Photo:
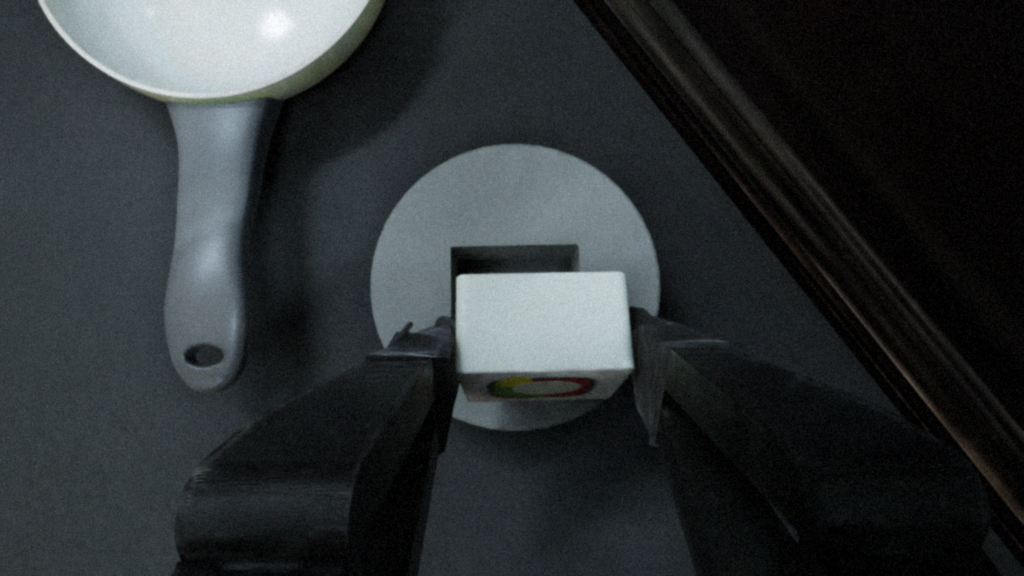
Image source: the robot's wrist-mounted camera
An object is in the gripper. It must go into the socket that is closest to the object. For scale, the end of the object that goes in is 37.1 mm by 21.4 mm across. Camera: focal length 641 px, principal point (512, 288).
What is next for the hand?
Swing the object's upper end 12° down in the image, pivoting on its lower end. Move the object 5.6 mm left and 23.6 mm up in the image. Then slide it straight in.

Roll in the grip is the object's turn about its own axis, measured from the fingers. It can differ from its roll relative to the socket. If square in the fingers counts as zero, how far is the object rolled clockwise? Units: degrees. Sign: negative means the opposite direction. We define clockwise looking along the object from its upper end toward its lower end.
-1

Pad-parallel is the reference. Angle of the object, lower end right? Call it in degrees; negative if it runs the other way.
0

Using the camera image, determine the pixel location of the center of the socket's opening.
(515, 282)

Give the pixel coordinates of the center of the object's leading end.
(537, 361)

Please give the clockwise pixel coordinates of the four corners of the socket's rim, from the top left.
(450, 246), (578, 244), (581, 319), (451, 322)

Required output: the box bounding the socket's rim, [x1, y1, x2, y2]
[450, 244, 581, 322]

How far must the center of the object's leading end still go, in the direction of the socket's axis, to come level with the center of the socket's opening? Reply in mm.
Can't tell exactly when looking along the axis: roughly 7 to 27 mm. A side view would help.

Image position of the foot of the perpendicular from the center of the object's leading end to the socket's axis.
(516, 272)

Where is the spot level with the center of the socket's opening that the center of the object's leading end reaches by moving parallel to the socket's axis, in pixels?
(534, 362)

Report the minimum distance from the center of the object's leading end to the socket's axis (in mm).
24.3 mm
